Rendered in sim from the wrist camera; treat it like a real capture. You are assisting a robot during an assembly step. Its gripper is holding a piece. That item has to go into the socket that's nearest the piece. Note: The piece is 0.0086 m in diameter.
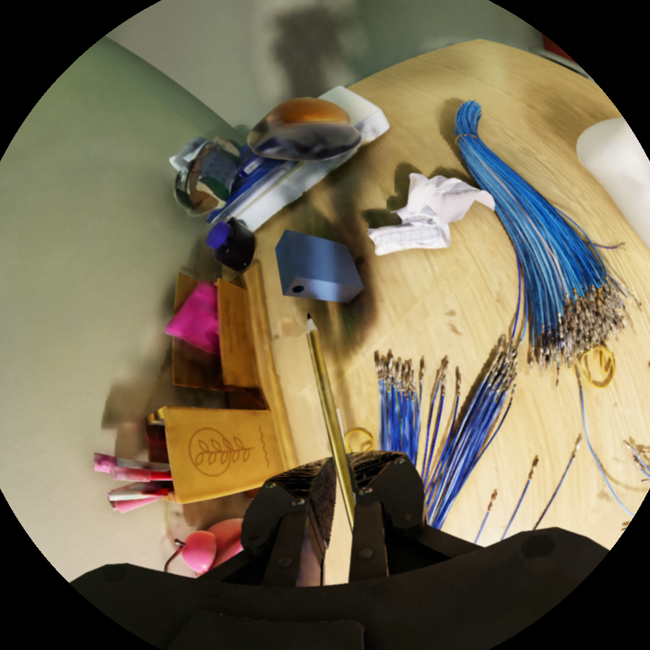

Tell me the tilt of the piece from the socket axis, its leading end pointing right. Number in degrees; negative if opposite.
+1

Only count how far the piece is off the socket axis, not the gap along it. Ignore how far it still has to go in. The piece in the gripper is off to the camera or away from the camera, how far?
To the camera, 6 mm.

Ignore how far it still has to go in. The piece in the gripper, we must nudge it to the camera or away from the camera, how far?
Away from the camera, 6 mm.

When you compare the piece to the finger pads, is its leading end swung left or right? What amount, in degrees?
0°

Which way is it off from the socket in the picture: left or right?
Right

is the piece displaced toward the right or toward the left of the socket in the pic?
toward the right

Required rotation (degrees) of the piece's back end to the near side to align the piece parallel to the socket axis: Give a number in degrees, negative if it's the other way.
+4

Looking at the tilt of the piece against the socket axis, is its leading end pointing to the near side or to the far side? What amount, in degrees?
near side, 4°
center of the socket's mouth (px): (298, 289)
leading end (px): (308, 313)
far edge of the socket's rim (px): (299, 292)
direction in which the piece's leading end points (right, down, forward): [-0.21, -0.91, 0.36]
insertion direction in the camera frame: [-0.23, -0.87, 0.43]
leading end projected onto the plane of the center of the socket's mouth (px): (301, 283)
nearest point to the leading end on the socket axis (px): (304, 318)
